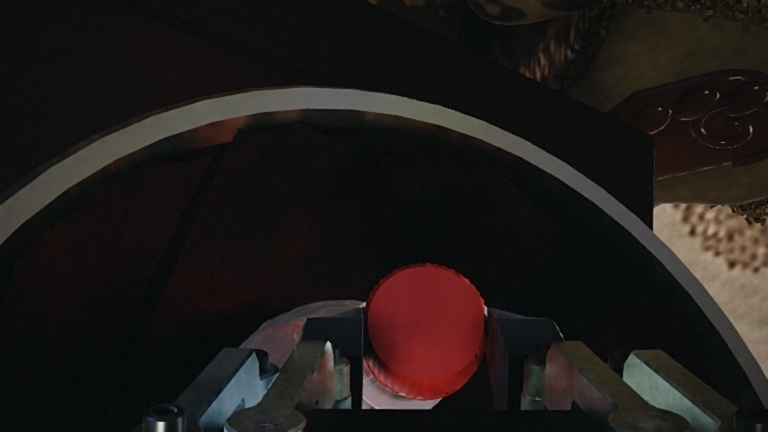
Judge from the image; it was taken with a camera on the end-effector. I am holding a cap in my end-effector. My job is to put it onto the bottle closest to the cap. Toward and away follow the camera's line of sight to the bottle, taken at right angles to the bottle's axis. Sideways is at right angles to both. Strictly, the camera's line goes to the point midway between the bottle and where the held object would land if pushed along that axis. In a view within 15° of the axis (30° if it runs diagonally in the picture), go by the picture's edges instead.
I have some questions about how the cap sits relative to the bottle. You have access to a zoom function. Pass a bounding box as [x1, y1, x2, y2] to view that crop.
[280, 162, 550, 432]
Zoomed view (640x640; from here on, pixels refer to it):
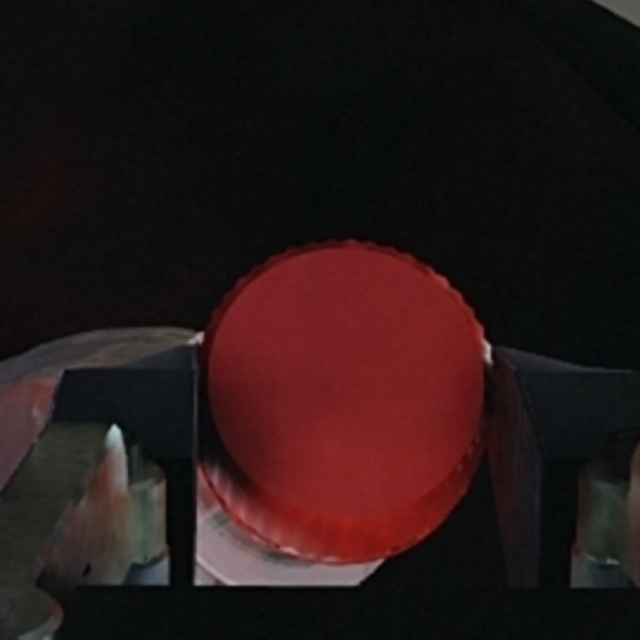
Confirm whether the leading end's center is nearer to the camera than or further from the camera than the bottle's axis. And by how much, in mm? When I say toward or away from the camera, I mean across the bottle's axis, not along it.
0.0 mm
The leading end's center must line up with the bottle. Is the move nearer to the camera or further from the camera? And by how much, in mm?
0.0 mm
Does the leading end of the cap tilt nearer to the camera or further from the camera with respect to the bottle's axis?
further
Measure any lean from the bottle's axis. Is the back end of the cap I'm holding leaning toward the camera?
Yes.
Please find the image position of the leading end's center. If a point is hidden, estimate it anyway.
(336, 421)
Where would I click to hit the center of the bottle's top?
(283, 453)
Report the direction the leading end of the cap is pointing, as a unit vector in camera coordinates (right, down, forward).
[-0.02, 0.36, 0.93]
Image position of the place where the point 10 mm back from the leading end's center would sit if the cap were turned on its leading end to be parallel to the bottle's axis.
(381, 391)
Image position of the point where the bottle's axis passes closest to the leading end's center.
(334, 419)
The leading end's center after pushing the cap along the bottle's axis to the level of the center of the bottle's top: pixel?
(285, 455)
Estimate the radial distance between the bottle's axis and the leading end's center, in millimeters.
0.3
